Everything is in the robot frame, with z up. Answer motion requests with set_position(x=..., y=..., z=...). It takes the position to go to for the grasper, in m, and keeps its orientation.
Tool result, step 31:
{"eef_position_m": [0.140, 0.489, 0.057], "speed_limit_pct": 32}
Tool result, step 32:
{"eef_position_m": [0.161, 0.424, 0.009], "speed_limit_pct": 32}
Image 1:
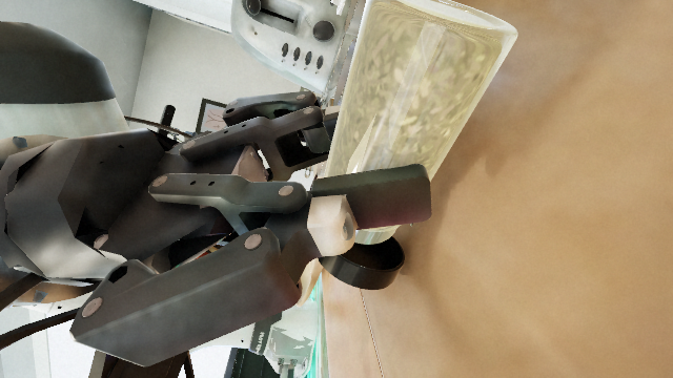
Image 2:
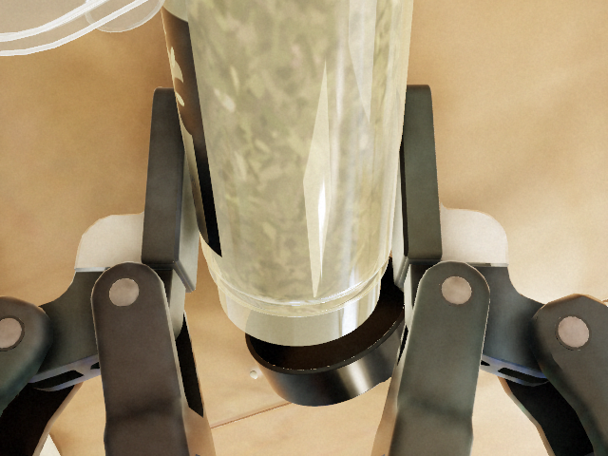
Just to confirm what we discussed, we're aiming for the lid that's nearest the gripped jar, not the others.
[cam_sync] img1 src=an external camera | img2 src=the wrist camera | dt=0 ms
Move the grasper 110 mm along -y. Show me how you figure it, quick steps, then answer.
Now at [0.161, 0.424, 0.009]
Move by [0.000, -0.110, 0.000]
x: 0.161 + 0.000 = 0.161
y: 0.424 - 0.110 = 0.314
z: 0.009 + 0.000 = 0.009
Answer: set_position(x=0.161, y=0.314, z=0.009)

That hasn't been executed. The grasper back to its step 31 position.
set_position(x=0.140, y=0.489, z=0.057)
